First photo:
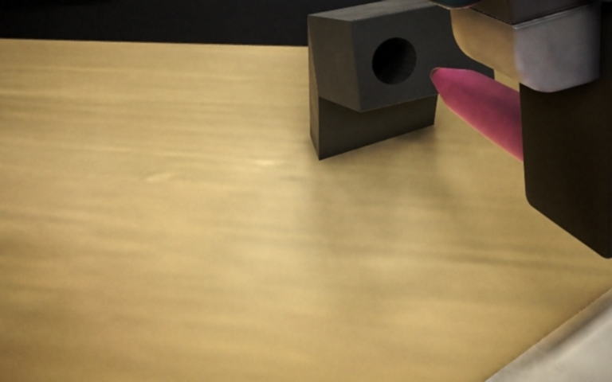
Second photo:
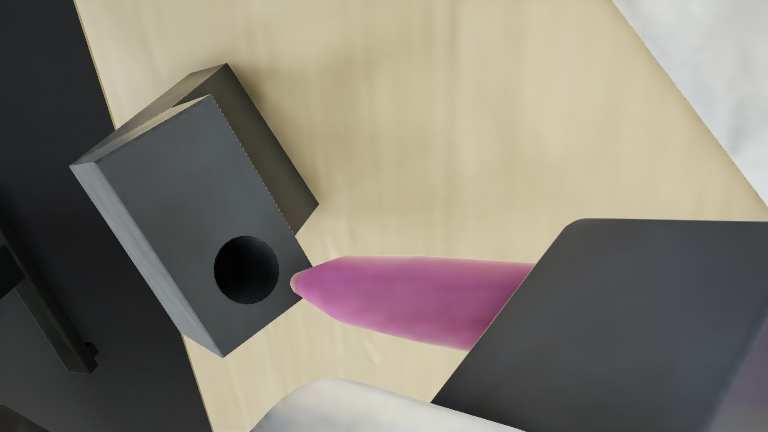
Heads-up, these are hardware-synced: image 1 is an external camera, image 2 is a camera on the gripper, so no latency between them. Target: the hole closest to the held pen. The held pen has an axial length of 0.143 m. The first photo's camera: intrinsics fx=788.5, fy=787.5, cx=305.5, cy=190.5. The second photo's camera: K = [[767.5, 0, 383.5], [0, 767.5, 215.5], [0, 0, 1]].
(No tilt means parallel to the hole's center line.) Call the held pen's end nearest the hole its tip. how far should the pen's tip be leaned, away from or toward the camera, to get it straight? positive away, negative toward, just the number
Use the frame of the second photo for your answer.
+9°
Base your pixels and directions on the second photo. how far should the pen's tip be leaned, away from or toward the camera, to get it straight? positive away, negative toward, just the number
+9°
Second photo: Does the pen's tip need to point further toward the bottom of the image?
No
